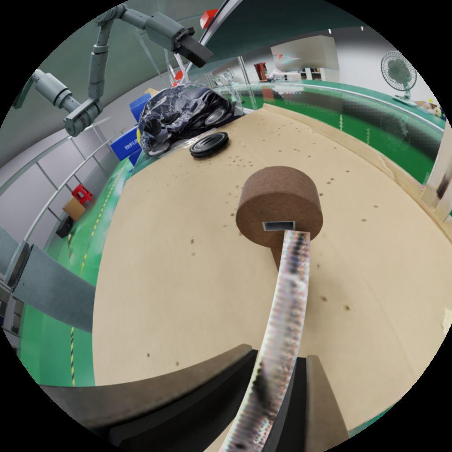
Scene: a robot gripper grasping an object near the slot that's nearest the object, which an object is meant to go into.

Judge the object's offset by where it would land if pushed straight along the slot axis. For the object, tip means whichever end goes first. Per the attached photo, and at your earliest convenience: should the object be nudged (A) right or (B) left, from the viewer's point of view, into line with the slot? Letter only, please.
B
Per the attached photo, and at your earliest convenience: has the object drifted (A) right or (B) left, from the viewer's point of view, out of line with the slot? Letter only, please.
A
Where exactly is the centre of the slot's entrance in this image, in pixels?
(279, 226)
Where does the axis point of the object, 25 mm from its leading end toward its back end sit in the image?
(292, 283)
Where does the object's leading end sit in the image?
(297, 232)
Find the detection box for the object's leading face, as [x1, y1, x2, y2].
[285, 229, 310, 235]
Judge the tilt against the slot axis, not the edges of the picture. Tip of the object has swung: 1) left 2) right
2
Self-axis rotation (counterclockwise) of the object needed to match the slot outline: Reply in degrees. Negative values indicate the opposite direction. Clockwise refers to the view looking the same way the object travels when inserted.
-2.4
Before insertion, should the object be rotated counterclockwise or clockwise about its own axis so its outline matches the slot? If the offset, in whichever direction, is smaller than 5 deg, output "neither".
neither
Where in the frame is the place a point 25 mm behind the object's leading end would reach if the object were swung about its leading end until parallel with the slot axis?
(297, 283)
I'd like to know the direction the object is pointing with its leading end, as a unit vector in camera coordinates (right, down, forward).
[0.30, -0.77, 0.56]
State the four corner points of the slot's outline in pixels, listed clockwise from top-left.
(264, 222), (293, 221), (293, 229), (266, 230)
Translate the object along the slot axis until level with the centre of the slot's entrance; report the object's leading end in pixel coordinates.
(297, 228)
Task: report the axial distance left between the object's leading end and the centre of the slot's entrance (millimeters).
2.5
